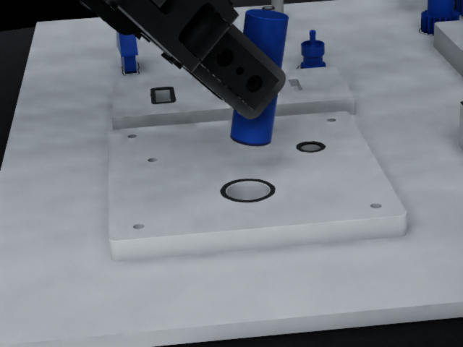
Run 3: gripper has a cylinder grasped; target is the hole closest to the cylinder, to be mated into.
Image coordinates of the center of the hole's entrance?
[247, 190]

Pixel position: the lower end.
[250, 139]

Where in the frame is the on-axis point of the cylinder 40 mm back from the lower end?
[264, 38]

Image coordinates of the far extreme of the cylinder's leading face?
[250, 133]

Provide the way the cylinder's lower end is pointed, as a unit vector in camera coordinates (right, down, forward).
[-0.12, 0.93, 0.35]

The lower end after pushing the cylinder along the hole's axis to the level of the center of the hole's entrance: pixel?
[252, 188]

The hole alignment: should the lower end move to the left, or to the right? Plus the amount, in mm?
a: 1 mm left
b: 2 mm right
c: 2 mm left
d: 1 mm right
c

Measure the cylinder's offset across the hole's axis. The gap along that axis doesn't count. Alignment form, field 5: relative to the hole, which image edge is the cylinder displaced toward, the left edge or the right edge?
Right edge

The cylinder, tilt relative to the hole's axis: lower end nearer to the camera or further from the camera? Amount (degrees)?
nearer, 4°

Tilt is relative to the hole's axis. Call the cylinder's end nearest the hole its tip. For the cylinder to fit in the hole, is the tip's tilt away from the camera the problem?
No

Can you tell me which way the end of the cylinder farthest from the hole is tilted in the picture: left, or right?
Right

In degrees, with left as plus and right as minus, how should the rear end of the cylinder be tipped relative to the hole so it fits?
+9°
